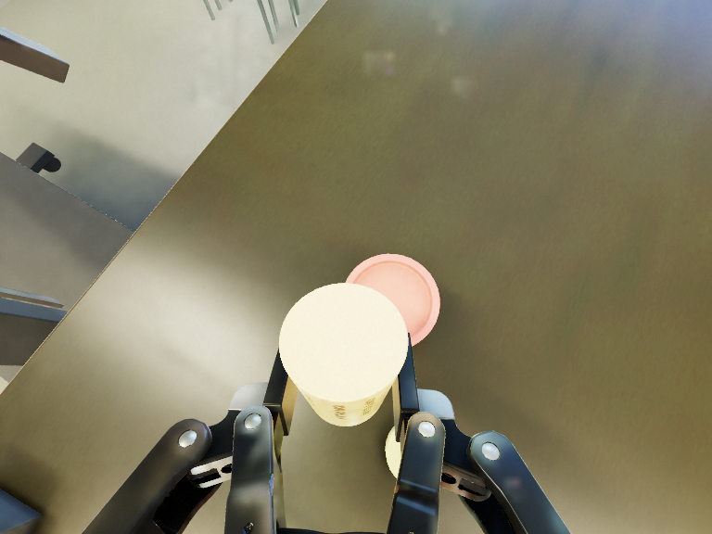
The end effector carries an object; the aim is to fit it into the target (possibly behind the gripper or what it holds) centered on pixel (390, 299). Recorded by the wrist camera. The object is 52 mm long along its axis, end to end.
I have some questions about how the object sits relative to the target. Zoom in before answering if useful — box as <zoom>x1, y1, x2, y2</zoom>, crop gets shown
<zoom>150, 94, 590, 534</zoom>
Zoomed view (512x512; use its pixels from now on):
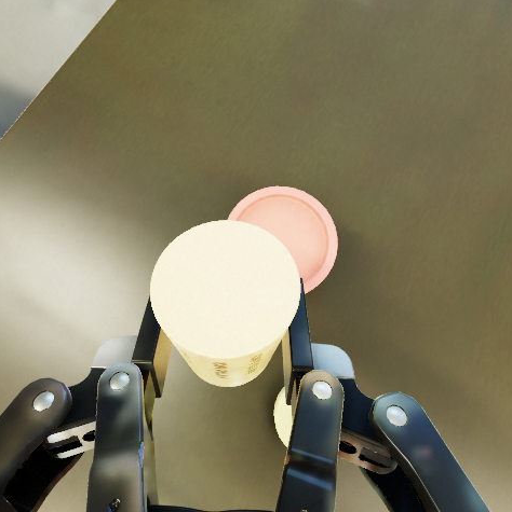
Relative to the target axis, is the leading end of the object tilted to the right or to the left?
Left
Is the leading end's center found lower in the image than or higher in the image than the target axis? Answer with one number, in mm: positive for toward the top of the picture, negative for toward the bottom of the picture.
-43.8
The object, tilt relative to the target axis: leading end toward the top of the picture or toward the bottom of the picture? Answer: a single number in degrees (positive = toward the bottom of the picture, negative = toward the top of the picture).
20
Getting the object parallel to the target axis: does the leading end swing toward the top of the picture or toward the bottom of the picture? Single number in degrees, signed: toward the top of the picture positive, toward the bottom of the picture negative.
20
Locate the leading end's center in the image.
(228, 338)
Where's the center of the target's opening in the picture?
(279, 239)
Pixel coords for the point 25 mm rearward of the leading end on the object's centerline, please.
(227, 315)
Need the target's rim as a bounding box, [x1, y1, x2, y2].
[231, 193, 328, 288]
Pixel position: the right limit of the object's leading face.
(274, 339)
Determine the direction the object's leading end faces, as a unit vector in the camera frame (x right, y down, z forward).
[-0.01, 0.62, 0.79]
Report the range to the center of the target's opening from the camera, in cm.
18.4 cm
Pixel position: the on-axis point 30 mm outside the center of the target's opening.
(283, 223)
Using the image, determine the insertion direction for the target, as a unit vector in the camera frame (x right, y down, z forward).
[0.06, 0.30, 0.95]
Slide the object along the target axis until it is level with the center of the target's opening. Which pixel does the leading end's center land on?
(230, 337)
